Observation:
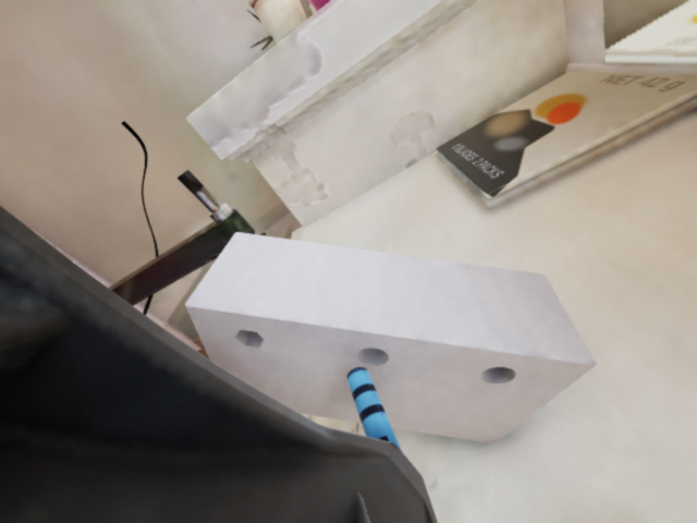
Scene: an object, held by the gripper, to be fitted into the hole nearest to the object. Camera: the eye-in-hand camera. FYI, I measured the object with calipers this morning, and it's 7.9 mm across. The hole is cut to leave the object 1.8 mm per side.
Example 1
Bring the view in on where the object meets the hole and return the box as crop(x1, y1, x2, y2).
crop(280, 310, 420, 450)
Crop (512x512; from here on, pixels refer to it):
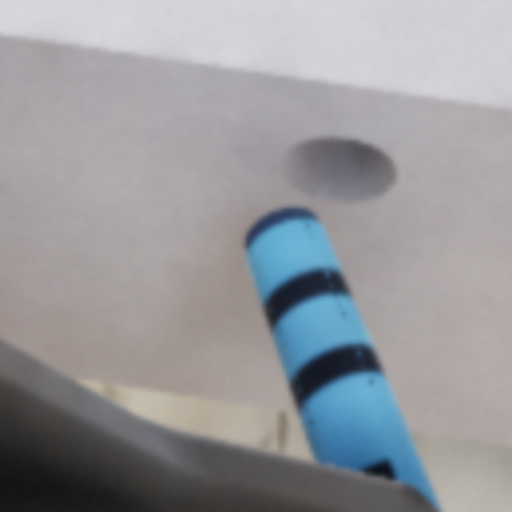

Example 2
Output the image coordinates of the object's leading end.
(279, 229)

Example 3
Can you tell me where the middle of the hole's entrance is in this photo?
(338, 170)

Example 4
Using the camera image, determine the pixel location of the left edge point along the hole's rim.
(279, 164)

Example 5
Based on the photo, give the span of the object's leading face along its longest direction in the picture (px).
78 px

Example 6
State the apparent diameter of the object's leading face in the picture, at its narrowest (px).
43 px

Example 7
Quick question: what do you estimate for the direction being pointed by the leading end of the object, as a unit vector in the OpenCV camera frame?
[-0.30, -0.55, 0.78]

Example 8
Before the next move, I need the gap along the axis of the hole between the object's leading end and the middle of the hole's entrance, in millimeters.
6.2 mm

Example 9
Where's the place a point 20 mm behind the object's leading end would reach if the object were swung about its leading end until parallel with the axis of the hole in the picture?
(257, 465)

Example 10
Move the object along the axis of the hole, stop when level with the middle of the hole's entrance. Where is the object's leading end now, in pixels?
(285, 170)

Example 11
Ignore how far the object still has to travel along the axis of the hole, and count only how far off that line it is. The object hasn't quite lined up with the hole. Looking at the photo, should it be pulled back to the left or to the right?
It should be pulled back to the right.

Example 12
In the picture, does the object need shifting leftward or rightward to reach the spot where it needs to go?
It needs shifting rightward.

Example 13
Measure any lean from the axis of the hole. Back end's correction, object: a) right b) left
b

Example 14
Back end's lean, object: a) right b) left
a

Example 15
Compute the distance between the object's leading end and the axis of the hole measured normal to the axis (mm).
5.3 mm
